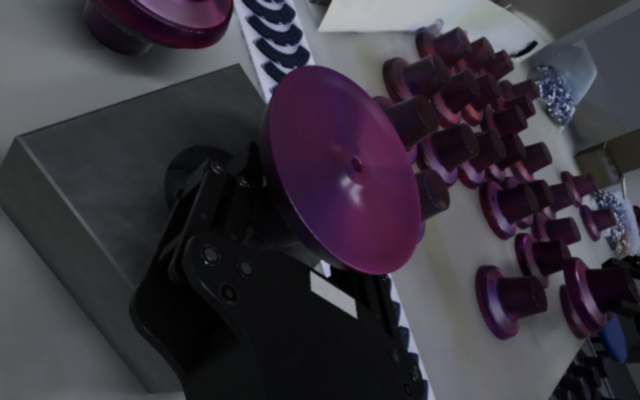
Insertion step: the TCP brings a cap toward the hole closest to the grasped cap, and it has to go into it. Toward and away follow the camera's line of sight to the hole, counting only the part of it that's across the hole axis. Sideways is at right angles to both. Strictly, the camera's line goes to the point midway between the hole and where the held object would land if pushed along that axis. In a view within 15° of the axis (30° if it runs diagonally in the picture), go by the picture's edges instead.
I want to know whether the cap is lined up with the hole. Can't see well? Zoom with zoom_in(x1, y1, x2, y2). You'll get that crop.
zoom_in(60, 80, 360, 380)
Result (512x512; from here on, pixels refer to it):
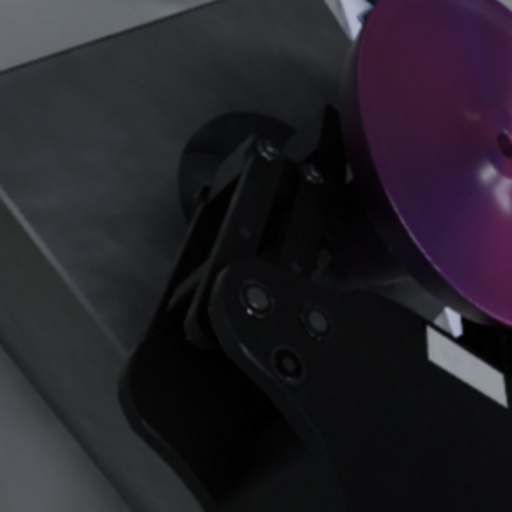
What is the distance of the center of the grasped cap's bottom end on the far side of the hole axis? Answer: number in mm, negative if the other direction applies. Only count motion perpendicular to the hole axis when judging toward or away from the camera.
11.5
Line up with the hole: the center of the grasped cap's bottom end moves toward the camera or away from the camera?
Toward
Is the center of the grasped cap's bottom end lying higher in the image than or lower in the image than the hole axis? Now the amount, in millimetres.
Lower, 16.7 mm
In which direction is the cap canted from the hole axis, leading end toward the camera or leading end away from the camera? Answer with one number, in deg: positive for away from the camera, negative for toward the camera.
-1
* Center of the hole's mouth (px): (267, 196)
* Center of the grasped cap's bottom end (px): (368, 215)
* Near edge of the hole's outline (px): (194, 235)
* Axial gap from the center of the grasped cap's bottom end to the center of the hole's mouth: 16.0 mm
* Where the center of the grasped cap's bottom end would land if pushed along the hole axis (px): (331, 234)
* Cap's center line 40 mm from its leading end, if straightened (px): (483, 154)
